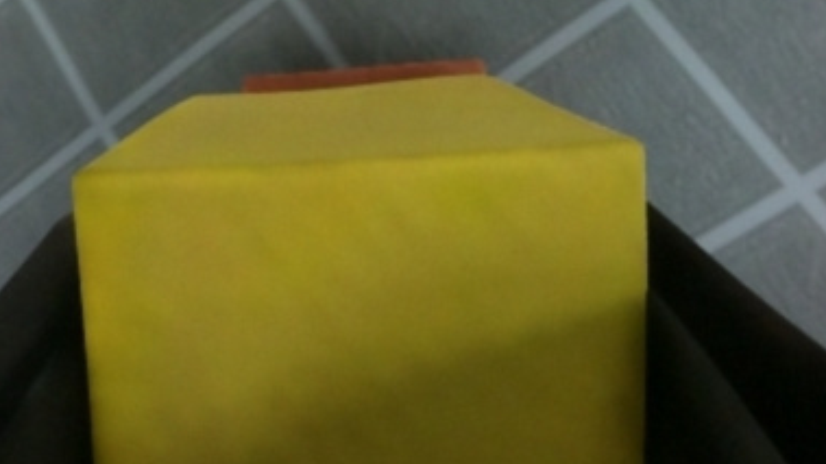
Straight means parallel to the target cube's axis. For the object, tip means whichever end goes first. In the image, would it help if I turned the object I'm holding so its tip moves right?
Yes

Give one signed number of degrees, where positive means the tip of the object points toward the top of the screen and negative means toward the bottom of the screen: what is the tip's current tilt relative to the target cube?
8

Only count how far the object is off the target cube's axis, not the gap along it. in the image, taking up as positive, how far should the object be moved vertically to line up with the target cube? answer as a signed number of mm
+2 mm

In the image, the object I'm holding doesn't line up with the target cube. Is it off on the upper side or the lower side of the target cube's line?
lower

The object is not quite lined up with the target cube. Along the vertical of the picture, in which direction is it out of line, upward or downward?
Downward

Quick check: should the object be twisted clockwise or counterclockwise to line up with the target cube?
counterclockwise

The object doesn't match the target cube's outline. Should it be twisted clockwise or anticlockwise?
anticlockwise
